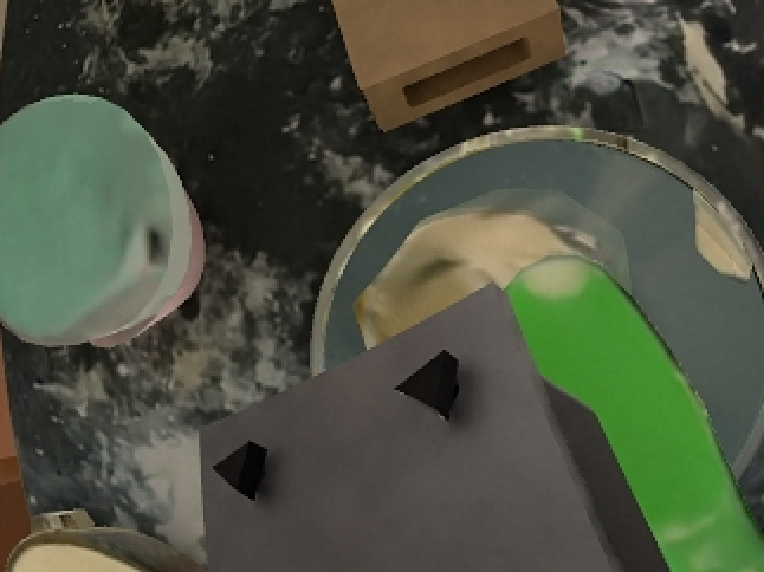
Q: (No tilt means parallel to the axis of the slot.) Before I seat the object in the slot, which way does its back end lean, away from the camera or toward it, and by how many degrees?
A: Away from the camera, by 9 degrees.
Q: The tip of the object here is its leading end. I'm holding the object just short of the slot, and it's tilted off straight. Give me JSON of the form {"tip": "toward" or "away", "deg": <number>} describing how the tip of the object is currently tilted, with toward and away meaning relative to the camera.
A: {"tip": "toward", "deg": 9}
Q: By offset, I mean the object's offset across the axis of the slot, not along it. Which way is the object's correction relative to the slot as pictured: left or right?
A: Right
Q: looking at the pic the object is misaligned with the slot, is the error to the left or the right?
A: to the left
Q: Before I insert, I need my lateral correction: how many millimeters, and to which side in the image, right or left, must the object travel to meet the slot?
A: 5 mm, right
